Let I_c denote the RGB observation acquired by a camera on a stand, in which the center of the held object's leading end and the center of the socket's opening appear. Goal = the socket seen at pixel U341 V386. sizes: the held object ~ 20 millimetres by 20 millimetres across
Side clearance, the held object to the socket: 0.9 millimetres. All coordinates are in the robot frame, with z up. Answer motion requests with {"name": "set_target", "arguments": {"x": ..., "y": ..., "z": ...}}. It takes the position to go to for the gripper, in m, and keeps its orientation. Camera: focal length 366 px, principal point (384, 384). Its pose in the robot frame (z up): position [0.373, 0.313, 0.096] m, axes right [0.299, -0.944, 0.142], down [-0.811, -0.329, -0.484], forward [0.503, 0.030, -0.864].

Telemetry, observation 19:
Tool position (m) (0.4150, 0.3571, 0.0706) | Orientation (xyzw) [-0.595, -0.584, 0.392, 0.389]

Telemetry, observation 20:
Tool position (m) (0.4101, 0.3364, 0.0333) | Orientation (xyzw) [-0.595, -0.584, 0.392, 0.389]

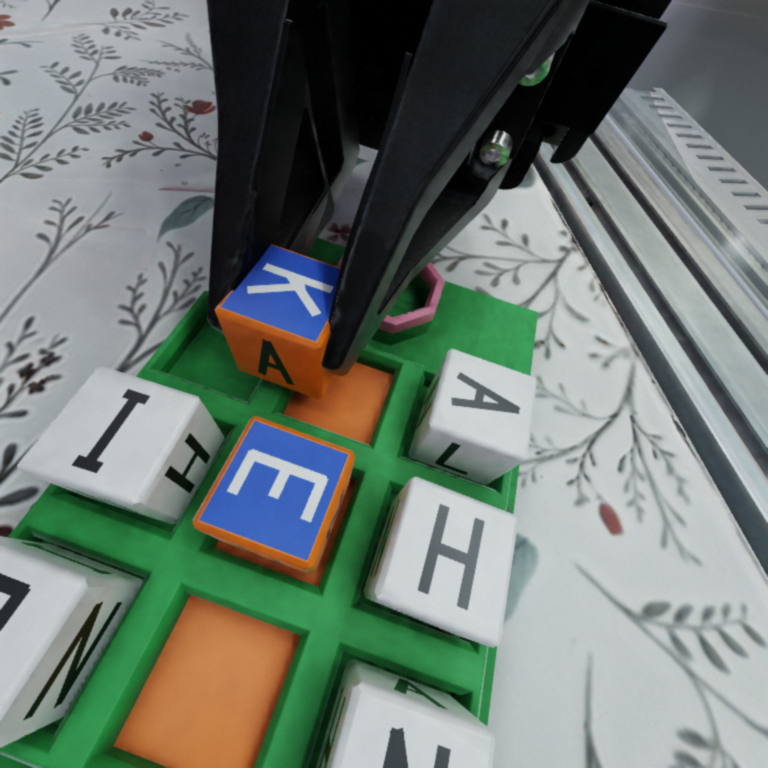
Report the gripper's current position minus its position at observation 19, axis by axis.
(-0.0049, -0.0207, -0.0373)
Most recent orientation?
[-0.595, -0.584, 0.392, 0.389]
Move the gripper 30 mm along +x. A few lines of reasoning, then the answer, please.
Now at (0.4101, 0.3364, 0.0333)
Move by (0.0300, 0.0000, 0.0000)
x: 0.4101 + 0.0300 = 0.4401
y: 0.3364 + 0.0000 = 0.3364
z: 0.0333 + 0.0000 = 0.0333
Final answer: {"name": "set_target", "arguments": {"x": 0.4401, "y": 0.3364, "z": 0.0333}}
